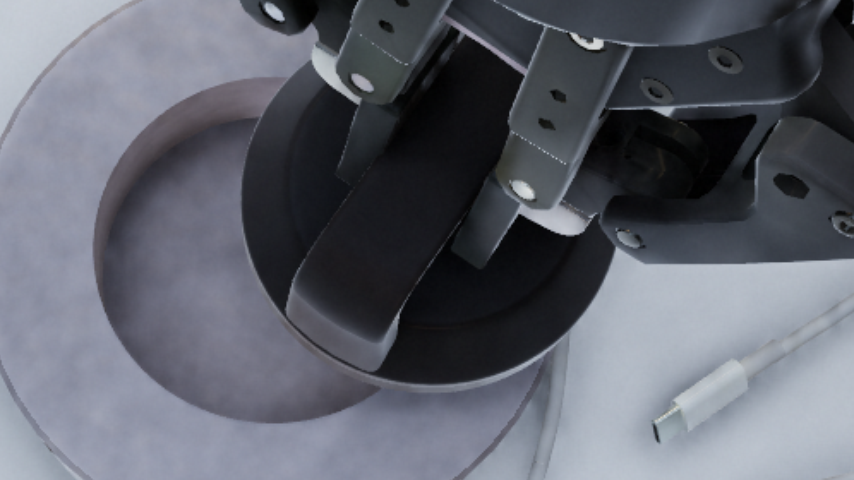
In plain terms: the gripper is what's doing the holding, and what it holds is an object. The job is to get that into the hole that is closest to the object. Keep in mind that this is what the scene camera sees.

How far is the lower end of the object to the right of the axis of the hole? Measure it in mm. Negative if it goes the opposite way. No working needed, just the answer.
31.3
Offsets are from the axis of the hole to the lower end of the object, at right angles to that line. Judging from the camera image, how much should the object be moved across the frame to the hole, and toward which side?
31.3 mm toward the left
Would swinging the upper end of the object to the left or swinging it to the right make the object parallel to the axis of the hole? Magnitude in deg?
Right, 1 degree
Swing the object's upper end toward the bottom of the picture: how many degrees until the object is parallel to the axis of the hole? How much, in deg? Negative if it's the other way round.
-1
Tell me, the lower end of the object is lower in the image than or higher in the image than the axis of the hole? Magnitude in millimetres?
Higher, 3.1 mm
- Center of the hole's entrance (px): (274, 245)
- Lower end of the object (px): (427, 211)
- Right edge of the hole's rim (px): (454, 248)
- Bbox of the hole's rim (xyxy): [93, 77, 453, 422]
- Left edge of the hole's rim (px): (93, 243)
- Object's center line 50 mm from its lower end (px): (451, 150)
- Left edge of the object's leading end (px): (241, 208)
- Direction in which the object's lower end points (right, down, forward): [-0.06, 0.22, 0.97]
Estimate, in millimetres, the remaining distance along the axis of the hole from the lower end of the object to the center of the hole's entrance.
Hard to tell when looking along the axis: roughly 0 to 38 mm. A look from the side would settle it.
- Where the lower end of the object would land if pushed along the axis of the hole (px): (418, 234)
